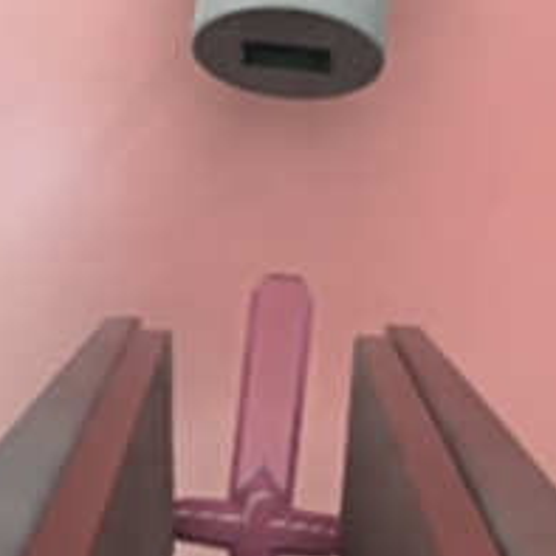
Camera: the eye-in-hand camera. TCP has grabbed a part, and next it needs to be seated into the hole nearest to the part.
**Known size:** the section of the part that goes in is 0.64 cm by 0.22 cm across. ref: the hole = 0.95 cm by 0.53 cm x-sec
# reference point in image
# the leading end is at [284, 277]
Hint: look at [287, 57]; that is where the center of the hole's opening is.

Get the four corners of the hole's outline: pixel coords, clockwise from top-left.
[241, 40], [335, 50], [330, 74], [241, 65]

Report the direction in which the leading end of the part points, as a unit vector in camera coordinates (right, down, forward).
[0.11, -0.99, 0.01]

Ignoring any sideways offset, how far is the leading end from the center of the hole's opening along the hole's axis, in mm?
22.9 mm

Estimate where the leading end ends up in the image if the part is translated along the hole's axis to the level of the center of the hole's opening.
[304, 78]

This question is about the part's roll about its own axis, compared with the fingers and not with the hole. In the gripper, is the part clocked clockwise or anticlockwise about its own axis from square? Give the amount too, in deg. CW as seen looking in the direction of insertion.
0°

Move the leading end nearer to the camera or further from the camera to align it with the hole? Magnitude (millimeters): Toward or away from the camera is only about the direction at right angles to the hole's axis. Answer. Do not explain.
4.4 mm nearer

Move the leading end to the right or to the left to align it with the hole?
left

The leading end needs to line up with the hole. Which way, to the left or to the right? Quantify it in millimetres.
2.1 mm left

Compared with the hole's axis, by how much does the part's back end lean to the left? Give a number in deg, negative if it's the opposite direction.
0
